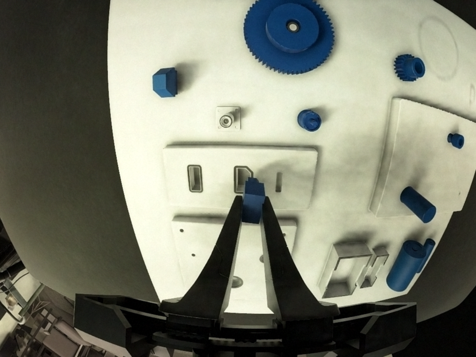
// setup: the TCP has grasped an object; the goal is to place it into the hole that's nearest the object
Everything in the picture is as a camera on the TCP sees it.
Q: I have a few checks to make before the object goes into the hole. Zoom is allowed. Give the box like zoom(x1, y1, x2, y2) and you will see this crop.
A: zoom(200, 140, 300, 240)
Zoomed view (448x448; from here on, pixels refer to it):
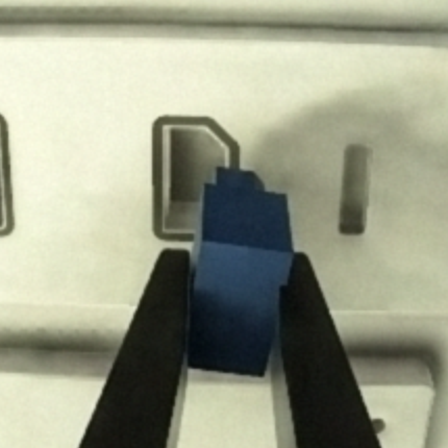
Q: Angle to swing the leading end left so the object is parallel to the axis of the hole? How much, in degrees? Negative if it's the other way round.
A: -1
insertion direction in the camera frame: [0.06, -0.40, 0.92]
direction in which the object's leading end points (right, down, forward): [0.05, -0.46, 0.89]
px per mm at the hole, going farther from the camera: 5.5
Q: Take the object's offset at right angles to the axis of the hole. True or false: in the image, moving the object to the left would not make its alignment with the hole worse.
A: True
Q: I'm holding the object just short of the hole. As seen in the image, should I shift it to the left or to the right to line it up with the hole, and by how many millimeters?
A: To the left, 6 mm
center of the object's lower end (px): [232, 215]
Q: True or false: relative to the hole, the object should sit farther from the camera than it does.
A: False
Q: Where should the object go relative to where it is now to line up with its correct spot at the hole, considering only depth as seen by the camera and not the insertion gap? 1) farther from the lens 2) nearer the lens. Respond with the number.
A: 2
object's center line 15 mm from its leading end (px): [233, 267]
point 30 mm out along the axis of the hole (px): [188, 268]
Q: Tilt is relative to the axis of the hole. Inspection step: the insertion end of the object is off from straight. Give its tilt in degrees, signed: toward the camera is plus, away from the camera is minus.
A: 4°
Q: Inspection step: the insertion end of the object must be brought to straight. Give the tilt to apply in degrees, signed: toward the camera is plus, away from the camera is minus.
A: -4°
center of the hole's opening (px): [195, 180]
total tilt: 4 degrees
